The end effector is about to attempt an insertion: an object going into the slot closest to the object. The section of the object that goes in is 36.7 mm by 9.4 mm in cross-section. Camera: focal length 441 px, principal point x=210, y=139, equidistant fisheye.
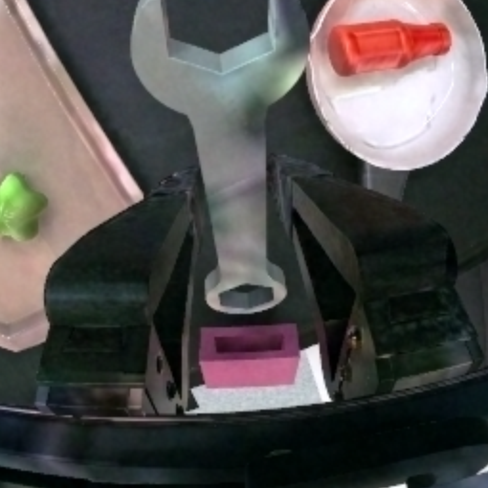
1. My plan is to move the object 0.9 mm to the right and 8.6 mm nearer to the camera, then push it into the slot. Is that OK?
No. Swing the object's rear end 6° further from the camera, pivoting on its leading end. Twist it 3° clockwise, as seen from its rear end. Then make that move, and guide it straight in.
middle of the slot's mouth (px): x=249, y=343
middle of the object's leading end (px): x=247, y=304
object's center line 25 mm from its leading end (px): x=245, y=282
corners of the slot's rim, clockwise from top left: x=214, y=336, x=283, y=333, x=285, y=350, x=214, y=353
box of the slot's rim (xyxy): [214, 333, 285, 353]
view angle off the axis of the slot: 25°
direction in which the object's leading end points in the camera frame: [0.10, 0.72, 0.69]
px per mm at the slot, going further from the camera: 1.6
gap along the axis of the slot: 27.7 mm
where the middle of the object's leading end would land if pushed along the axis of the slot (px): x=247, y=329
